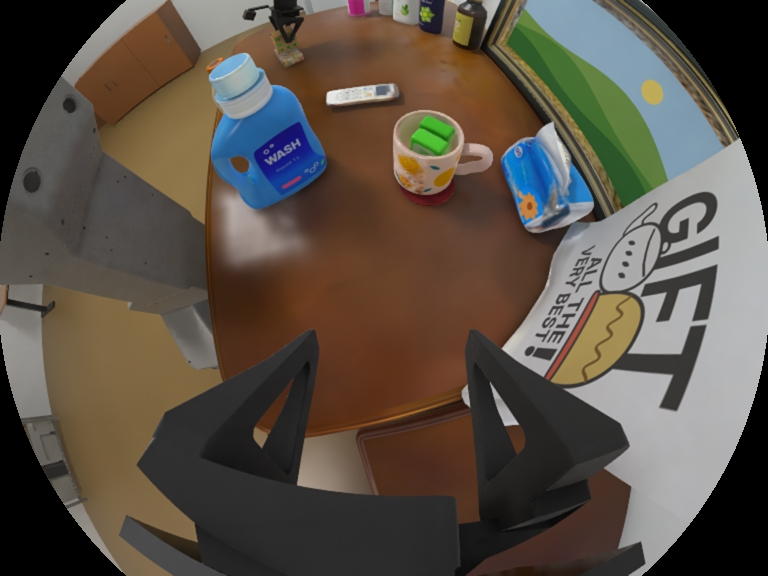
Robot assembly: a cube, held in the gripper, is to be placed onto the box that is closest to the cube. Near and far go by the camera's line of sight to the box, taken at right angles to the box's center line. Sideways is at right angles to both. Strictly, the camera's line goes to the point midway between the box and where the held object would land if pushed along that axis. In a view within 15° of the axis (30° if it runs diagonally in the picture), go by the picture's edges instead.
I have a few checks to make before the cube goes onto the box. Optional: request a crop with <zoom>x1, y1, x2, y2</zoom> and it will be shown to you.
<zoom>220, 0, 320, 100</zoom>
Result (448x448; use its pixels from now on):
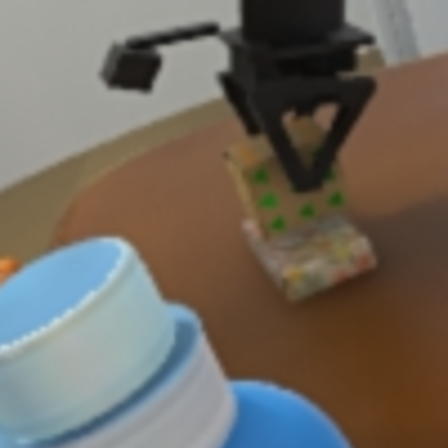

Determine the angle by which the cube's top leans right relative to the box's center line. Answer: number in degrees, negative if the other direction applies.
0

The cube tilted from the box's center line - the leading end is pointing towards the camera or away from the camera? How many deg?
towards, 2 deg
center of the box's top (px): [301, 230]
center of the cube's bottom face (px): [300, 211]
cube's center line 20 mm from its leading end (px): [291, 186]
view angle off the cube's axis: 68 deg
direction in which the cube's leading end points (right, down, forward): [0.05, 0.20, 0.98]
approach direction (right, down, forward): [0.04, 0.17, 0.98]
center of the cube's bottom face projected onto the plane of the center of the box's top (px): [303, 219]
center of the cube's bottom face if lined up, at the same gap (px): [298, 222]
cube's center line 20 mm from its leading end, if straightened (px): [291, 186]
